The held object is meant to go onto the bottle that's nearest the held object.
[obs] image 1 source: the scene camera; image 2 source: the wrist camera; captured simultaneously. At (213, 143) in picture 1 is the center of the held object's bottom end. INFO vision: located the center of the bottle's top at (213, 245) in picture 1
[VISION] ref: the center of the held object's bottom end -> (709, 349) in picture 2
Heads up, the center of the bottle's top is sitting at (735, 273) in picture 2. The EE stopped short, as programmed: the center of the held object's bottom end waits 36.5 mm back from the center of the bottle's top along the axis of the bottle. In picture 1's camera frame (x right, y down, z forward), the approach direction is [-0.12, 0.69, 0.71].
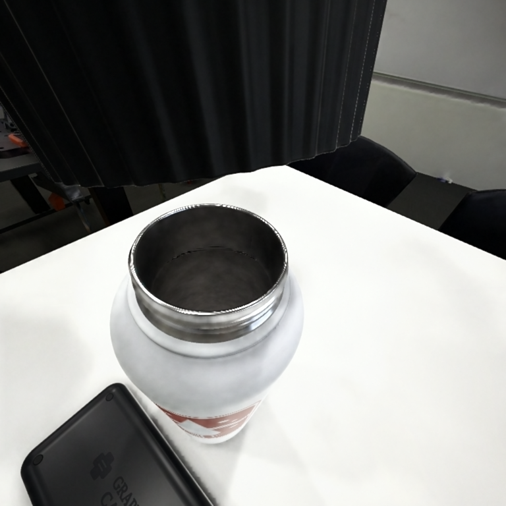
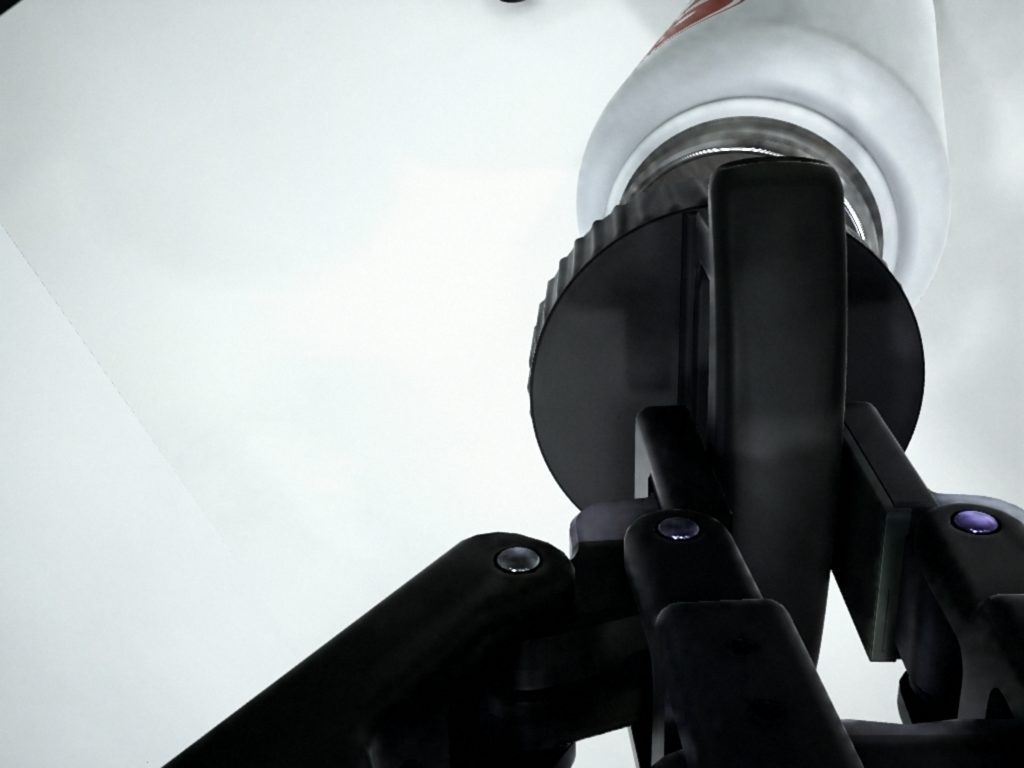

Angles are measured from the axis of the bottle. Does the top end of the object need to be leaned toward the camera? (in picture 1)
Yes
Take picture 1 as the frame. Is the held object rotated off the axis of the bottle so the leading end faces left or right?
right
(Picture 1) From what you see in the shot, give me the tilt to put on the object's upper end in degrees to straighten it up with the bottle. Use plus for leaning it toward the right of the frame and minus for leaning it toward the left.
11°
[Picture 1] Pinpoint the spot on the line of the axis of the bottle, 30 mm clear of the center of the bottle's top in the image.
(212, 168)
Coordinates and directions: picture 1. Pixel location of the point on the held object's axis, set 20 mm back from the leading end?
(192, 34)
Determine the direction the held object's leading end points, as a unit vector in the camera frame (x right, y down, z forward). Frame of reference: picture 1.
[0.10, 0.82, 0.57]
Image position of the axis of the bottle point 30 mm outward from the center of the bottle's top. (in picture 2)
(715, 334)
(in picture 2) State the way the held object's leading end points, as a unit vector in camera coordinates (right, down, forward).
[0.03, -0.39, 0.92]
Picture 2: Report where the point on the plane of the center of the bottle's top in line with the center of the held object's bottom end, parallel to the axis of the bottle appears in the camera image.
(733, 274)
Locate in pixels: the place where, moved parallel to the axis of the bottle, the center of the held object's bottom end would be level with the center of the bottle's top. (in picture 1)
(214, 246)
